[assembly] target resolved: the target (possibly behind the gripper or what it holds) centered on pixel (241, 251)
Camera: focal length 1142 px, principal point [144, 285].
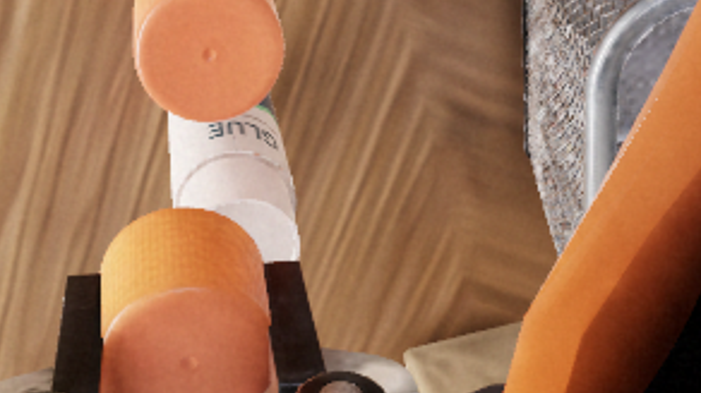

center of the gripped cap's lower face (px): [182, 279]
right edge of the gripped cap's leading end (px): [265, 269]
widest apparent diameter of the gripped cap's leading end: 165 px
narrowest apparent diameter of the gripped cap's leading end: 140 px
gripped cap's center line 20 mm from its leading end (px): [187, 346]
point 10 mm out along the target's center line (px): [245, 275]
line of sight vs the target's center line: 30°
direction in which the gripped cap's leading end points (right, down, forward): [-0.01, -0.52, 0.85]
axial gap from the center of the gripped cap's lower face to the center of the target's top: 38 mm

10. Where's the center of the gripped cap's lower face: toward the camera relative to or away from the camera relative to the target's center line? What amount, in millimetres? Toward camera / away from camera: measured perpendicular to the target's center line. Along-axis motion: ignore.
toward, 18 mm
